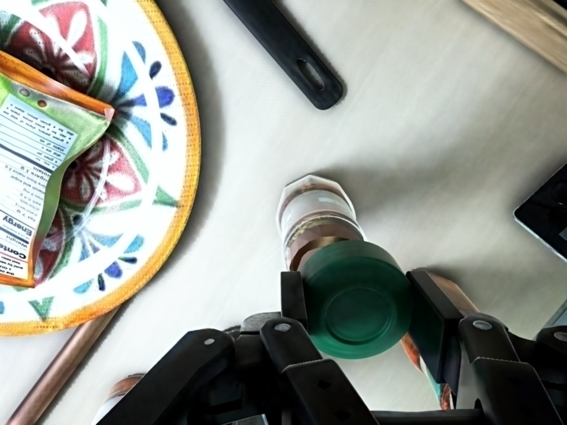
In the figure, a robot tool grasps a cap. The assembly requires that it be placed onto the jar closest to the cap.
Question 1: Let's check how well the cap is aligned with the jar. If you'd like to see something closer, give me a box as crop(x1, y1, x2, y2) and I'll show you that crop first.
crop(260, 220, 450, 410)
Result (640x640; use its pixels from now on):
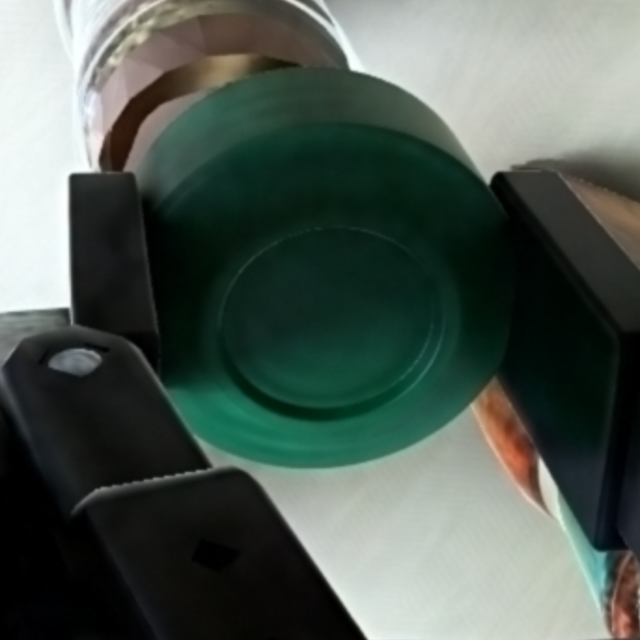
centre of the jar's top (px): (236, 192)
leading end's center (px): (300, 228)
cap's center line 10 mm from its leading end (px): (314, 276)
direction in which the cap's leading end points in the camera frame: [-0.02, -0.36, 0.93]
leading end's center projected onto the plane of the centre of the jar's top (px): (282, 175)
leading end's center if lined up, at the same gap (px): (250, 246)

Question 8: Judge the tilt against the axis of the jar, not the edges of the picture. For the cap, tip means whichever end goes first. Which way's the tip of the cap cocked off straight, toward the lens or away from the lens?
Toward

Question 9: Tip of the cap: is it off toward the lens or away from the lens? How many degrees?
Toward the lens, 5°

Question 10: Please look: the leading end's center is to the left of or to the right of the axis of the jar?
right

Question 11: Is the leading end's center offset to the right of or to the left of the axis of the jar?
right

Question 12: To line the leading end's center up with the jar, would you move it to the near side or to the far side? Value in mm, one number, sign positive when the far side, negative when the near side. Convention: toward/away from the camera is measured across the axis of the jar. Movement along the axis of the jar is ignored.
0.5

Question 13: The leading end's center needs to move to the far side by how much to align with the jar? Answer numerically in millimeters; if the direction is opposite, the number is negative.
0.5
